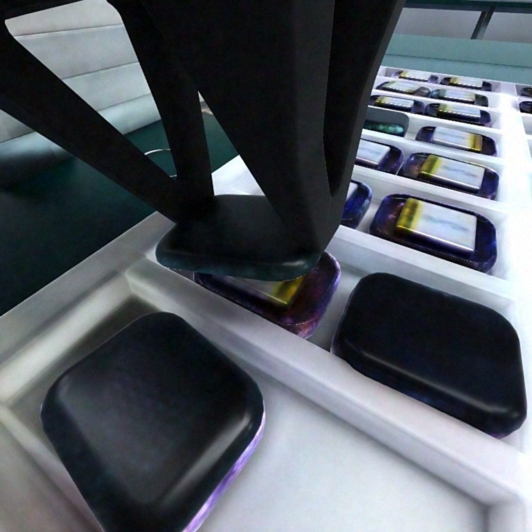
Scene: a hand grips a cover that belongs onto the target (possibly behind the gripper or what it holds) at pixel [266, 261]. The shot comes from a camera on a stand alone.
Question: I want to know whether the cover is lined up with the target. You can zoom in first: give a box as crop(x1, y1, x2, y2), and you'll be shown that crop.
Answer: crop(50, 110, 350, 410)
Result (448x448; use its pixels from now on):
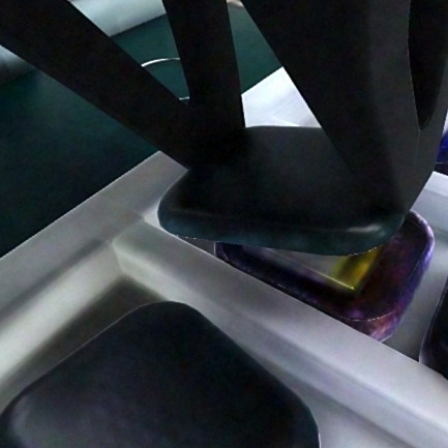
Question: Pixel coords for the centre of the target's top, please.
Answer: (324, 226)
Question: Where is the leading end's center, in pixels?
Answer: (293, 182)
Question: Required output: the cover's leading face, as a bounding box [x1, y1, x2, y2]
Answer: [135, 133, 427, 265]
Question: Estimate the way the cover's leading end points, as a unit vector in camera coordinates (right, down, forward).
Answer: [0.12, 0.77, 0.62]
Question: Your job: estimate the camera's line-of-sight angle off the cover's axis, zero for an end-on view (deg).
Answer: 59°
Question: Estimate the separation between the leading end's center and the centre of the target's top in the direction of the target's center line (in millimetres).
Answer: 17.7 mm
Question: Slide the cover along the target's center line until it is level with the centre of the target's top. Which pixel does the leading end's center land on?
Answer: (295, 244)
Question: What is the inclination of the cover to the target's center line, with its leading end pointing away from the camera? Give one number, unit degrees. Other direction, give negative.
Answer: -7
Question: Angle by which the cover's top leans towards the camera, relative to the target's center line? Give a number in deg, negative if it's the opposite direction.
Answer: -7
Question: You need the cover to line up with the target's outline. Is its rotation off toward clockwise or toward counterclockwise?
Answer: It's off toward counterclockwise.
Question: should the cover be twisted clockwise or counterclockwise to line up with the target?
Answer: clockwise
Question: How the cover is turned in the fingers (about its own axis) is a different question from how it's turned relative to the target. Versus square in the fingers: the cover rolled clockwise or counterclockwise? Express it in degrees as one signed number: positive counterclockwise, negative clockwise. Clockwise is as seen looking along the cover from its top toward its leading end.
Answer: 15
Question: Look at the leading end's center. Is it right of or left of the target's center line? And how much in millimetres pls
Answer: left, 6.5 mm
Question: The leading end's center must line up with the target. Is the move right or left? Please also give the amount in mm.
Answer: right, 6.5 mm
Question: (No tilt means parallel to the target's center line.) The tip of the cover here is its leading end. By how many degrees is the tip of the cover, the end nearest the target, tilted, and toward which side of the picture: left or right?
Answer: 8° to the right
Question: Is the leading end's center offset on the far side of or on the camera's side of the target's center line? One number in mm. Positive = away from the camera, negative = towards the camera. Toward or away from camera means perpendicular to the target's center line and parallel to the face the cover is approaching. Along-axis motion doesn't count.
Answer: -5.6
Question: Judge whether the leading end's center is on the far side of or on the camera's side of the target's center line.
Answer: camera's side
